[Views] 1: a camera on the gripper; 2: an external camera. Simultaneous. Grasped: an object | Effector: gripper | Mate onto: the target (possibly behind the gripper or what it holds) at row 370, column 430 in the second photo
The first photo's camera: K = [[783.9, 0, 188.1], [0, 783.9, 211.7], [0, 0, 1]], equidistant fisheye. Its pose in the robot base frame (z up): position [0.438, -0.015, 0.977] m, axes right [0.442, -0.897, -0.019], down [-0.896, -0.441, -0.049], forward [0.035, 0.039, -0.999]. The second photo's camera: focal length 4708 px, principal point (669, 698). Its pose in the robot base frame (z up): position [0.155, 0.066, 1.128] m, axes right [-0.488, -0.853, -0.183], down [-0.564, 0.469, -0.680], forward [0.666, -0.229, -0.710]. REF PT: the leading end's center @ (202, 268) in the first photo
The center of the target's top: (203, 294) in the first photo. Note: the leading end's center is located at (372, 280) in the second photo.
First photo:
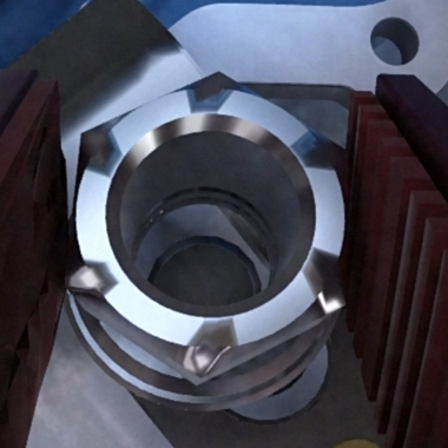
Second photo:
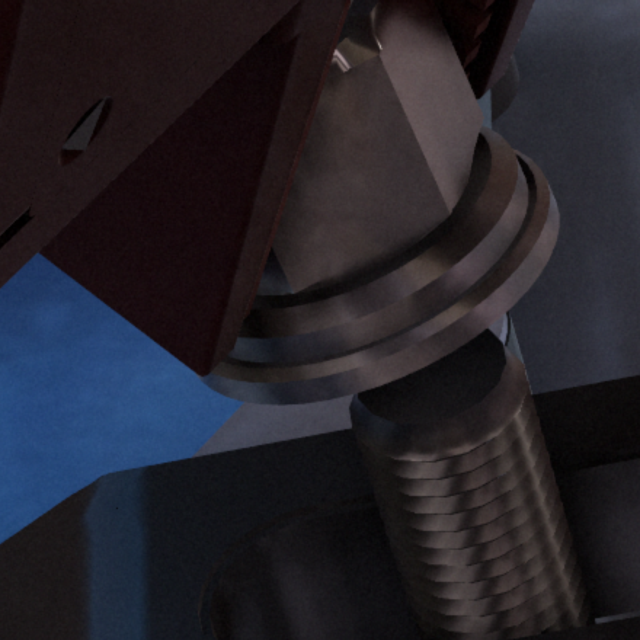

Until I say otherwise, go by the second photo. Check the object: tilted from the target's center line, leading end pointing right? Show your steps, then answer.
Leading end at (372, 280)
10 mm back along its center line: (325, 178)
If it were straight, that would be at (342, 185)
The difference has a component of 15.3 px left
At about 12.73 px/mm, that's 15.3 / 12.73 = 1.2 mm
Its tail end leans asin(1.2 / 10) = 7° that way, so its leading end points right
So: yes
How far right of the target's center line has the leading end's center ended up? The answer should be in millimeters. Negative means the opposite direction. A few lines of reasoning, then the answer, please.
Leading end at (372, 280), target at (430, 370)
Gap along the axis ≈ 8.8 mm
Pushed straight on, it lands at (396, 360)
Its miss has a component of 29.2 px left
Scale that way ≈ 12.33 px/mm
Offset = 29.2 / 12.33 = 2.4 mm
So: -2.4
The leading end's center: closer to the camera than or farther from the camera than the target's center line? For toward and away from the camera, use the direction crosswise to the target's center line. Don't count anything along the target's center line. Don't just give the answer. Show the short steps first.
Leading end at (372, 280), target at (430, 370)
Gap along the axis ≈ 8.8 mm
Pushed straight on, it lands at (396, 360)
Its miss has a component of 19.6 px farther from the camera
Scale that way ≈ 8.03 px/mm
Offset = 19.6 / 8.03 = 2.4 mm
So: farther
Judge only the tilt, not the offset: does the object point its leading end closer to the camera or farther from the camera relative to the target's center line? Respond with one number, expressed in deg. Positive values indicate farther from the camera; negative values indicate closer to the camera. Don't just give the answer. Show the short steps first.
If it were straight, the object would be seen about 51° from end-on
It's seen about 61° from end-on
Its tail end leans 61 - 51 = 10° farther from the camera, so its leading end points closer to the camera
So: -10
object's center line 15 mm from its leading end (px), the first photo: (207, 239)
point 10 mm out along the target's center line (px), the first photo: (203, 299)
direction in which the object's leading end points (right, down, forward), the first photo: [-0.01, 0.26, 0.97]
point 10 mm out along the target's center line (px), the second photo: (402, 278)
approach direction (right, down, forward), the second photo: [0.18, 0.68, 0.71]
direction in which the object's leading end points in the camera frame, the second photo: [0.33, 0.75, 0.58]
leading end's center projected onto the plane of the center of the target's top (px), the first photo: (202, 267)
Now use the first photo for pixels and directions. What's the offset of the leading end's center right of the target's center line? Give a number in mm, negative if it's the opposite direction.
-0.1
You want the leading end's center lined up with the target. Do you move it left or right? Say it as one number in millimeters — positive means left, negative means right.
-0.1
